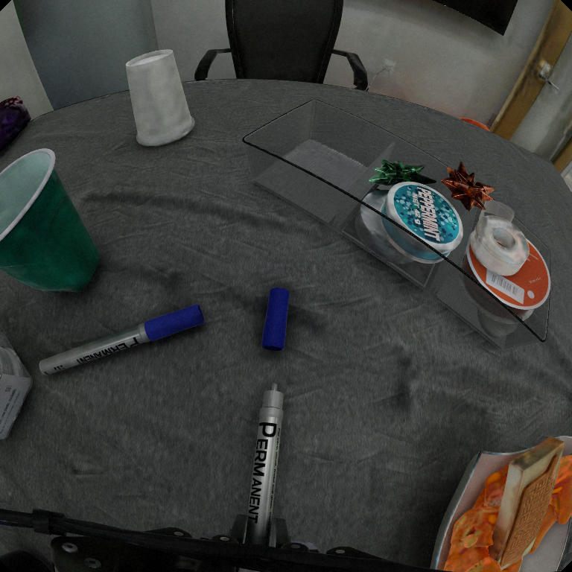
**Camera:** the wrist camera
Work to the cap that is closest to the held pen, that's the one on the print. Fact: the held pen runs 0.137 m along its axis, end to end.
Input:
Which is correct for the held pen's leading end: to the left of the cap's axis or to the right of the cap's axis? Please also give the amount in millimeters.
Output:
right, 4.6 mm
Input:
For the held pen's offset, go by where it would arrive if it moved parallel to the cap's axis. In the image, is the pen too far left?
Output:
No
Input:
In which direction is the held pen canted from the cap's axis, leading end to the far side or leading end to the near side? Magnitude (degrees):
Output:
far side, 16°
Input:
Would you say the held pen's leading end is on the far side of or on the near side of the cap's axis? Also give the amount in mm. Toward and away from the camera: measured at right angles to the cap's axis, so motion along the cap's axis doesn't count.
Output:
Unclear from this view: probably between 14.0 mm to the near side and 1.0 mm to the far side. I'd look again from closer, or from another side.
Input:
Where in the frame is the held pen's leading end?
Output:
(275, 383)
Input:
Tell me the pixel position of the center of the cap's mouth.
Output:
(272, 348)
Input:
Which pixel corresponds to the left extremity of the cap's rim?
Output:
(262, 347)
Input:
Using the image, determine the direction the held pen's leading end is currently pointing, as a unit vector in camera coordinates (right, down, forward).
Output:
[0.09, -0.75, 0.66]
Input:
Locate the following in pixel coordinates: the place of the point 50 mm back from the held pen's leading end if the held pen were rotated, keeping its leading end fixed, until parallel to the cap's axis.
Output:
(266, 455)
